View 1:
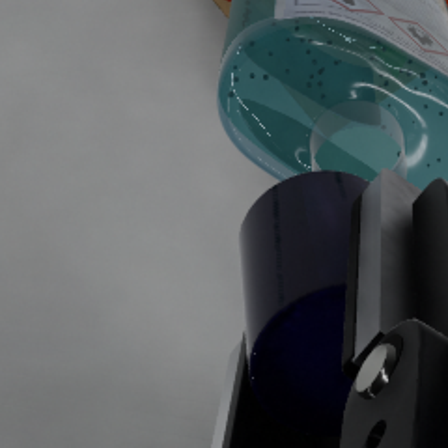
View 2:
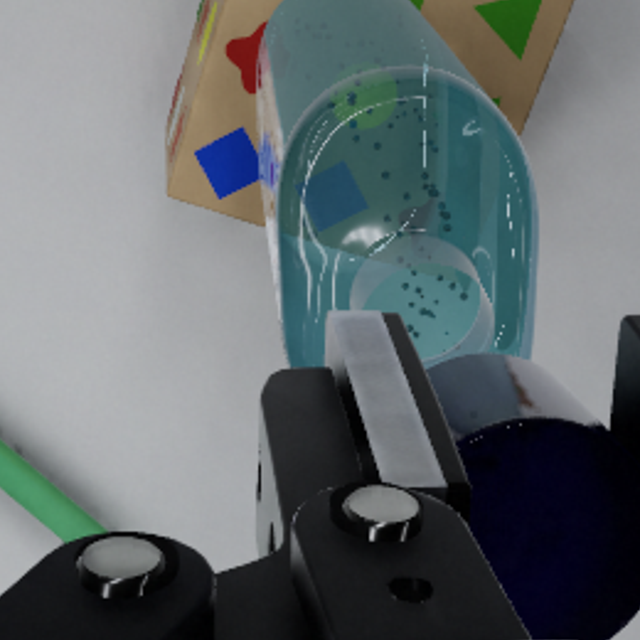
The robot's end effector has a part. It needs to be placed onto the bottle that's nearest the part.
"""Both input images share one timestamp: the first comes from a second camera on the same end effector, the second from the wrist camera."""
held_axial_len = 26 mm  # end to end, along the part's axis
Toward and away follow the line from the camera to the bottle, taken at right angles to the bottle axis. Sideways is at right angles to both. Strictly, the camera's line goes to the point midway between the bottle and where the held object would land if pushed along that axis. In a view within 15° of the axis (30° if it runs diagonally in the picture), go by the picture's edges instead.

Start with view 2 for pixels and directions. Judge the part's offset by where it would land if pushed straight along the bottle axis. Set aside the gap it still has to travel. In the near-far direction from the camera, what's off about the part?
It's too far from the camera.
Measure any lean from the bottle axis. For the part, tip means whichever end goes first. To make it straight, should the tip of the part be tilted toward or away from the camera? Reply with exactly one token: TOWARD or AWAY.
TOWARD
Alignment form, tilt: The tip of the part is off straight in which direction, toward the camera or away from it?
The tip is off straight by 7° away from the camera.
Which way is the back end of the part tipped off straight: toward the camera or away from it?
The back end is tipped toward the camera.
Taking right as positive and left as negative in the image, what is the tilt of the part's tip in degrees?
-3°
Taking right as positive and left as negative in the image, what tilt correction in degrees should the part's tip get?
3°
